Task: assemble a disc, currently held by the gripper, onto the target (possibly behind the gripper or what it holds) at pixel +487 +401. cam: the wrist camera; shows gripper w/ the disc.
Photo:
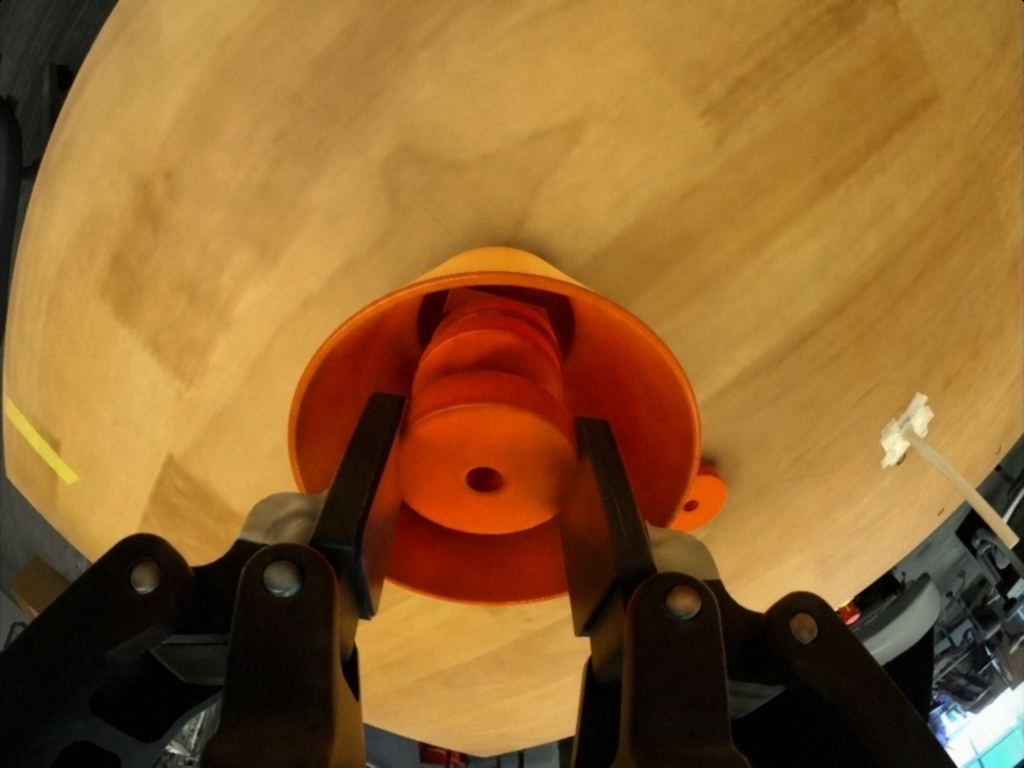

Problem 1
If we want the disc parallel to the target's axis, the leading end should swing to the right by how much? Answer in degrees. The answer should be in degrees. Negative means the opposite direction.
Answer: -1
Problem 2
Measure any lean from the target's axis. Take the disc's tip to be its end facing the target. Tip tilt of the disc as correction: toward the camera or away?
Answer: As correction, the tip should be tilted 8° away from the camera.
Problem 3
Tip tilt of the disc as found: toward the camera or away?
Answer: As found, the tip is tilted 8° toward the camera.
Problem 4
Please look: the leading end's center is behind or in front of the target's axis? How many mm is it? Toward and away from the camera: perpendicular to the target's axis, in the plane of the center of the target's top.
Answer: 0 mm
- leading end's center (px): [486, 443]
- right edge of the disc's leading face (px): [575, 447]
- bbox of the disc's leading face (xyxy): [397, 368, 575, 500]
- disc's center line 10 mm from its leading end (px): [484, 480]
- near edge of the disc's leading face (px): [489, 368]
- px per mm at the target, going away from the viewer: 3.6
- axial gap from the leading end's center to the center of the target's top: 17 mm
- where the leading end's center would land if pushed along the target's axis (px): [487, 400]
